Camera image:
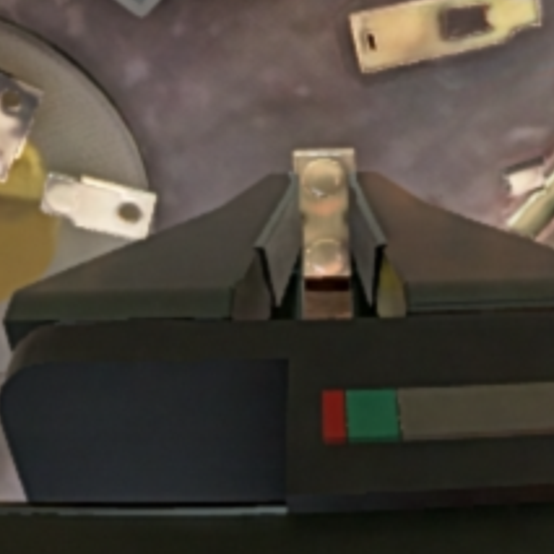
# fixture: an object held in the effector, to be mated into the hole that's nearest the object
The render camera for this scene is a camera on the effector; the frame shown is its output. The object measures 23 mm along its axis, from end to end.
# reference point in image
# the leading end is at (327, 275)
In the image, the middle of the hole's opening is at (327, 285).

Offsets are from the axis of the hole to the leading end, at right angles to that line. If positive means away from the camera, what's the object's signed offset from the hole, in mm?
-5 mm
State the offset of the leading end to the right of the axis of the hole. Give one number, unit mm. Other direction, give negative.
0
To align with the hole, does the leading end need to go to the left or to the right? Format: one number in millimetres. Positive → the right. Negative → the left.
0
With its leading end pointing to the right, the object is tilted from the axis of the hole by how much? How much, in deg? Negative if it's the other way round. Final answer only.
2
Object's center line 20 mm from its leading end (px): (324, 172)
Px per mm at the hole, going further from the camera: 3.2
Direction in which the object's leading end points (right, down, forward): [-0.02, 0.84, 0.55]
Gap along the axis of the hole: 6 mm
